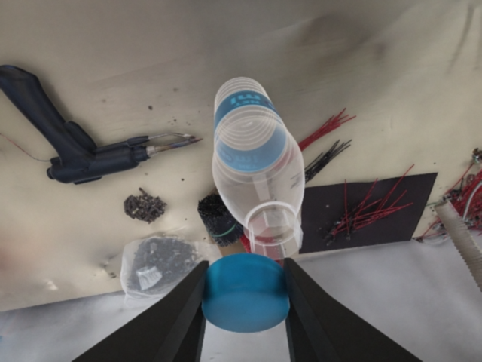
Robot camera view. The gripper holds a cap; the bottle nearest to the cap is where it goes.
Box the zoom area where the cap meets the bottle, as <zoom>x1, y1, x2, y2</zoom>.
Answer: <zoom>150, 130, 380, 360</zoom>
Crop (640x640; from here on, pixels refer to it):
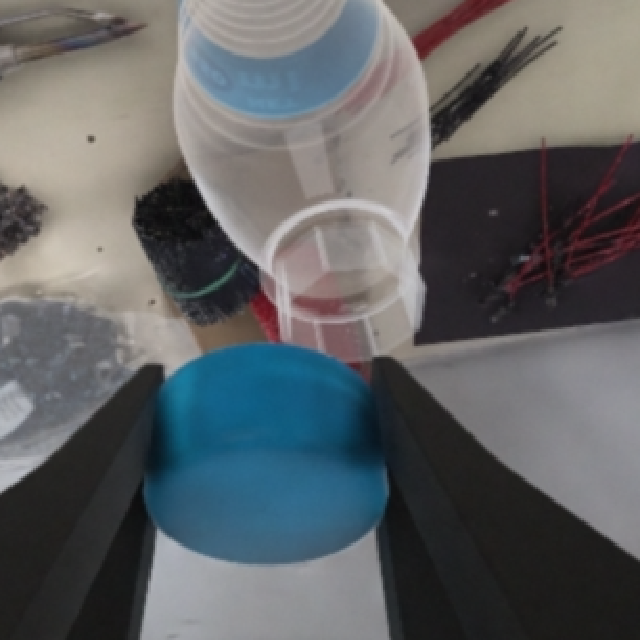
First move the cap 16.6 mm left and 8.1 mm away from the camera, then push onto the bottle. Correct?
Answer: Not yet. That move goes the wrong way. Swing the cap's back end 5 deg right, pivoting on its leading end. Move the cap 16.6 mm right and 8.1 mm away from the camera. Then push it straight on.
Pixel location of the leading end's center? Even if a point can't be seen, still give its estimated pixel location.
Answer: [265, 414]
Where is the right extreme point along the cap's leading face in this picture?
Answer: [377, 404]
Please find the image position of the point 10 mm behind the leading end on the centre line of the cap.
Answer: [265, 480]
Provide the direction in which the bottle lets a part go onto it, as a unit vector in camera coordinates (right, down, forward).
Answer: [-0.08, -0.56, 0.83]
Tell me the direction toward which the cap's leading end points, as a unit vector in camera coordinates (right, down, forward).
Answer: [0.01, -0.58, 0.82]
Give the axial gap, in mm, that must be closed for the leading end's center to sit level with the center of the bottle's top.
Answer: 22.5 mm
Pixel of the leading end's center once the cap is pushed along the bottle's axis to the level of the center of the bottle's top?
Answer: [252, 301]
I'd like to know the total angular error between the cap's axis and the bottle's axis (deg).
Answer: 5
